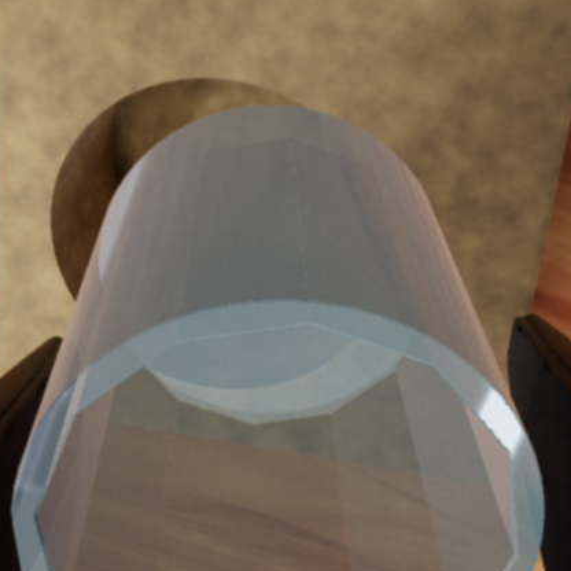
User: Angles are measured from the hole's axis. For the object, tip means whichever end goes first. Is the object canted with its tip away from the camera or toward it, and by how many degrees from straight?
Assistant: Tip away from the camera, 4°
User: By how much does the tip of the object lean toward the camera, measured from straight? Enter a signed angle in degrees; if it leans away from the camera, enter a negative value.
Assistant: -4°
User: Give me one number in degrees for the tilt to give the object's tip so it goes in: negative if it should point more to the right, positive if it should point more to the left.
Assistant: -9°
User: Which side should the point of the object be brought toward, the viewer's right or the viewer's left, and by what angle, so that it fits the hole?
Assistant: The viewer's right, 9°
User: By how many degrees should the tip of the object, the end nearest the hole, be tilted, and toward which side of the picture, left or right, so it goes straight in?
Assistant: 9° to the right
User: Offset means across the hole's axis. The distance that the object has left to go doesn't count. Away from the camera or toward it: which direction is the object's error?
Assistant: Toward the camera.
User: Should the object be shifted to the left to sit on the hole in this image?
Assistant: Yes
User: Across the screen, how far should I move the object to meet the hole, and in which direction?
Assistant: 10.6 mm to the left
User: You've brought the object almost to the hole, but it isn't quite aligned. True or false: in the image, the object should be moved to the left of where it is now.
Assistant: True
